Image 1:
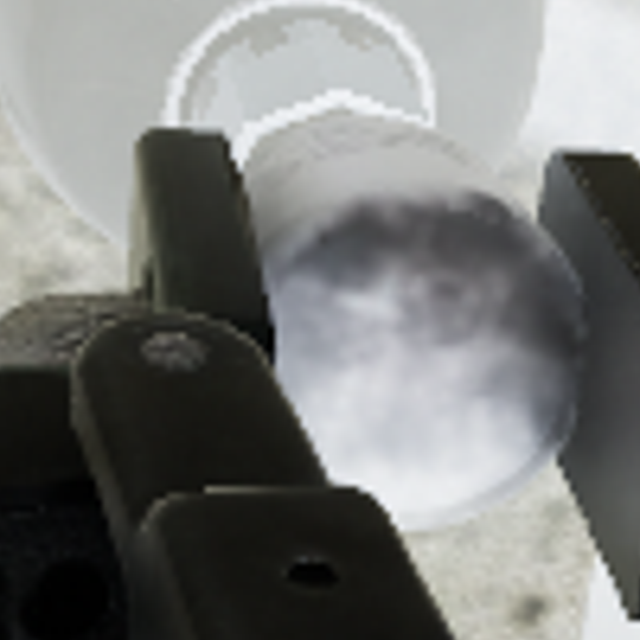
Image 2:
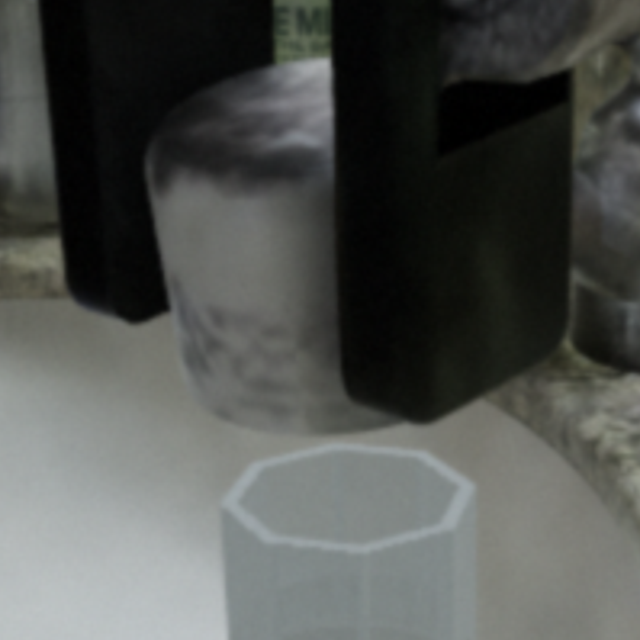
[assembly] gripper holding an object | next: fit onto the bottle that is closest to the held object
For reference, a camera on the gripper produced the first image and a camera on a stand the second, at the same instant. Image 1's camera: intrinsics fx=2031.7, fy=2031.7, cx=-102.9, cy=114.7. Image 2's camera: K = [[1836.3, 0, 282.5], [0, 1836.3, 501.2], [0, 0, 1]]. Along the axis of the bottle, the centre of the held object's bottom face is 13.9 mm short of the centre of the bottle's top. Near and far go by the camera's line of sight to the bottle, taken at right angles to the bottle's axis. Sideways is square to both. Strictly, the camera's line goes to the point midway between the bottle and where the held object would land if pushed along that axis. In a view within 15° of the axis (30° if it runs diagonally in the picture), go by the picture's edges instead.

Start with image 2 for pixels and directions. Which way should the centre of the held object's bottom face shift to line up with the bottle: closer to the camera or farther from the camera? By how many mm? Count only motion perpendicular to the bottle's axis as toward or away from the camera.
0 mm

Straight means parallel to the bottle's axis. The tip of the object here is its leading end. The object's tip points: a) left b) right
b

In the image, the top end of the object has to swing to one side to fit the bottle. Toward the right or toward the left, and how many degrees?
Toward the right, 5°

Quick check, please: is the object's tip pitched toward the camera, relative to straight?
No

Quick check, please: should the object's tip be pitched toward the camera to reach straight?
Yes
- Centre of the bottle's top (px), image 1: [332, 206]
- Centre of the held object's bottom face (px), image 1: [360, 276]
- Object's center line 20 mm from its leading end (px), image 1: [403, 358]
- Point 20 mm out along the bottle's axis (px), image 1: [369, 307]
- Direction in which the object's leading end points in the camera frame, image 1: [0.06, -0.24, 0.97]
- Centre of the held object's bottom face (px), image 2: [343, 349]
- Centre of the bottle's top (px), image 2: [349, 493]
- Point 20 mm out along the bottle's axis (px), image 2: [342, 284]
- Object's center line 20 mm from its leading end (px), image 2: [316, 135]
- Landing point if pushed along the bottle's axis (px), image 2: [348, 491]
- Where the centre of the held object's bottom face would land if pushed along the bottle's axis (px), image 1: [335, 208]

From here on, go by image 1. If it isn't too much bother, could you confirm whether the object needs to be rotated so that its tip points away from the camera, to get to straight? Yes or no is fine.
No

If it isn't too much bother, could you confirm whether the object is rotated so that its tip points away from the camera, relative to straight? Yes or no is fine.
Yes
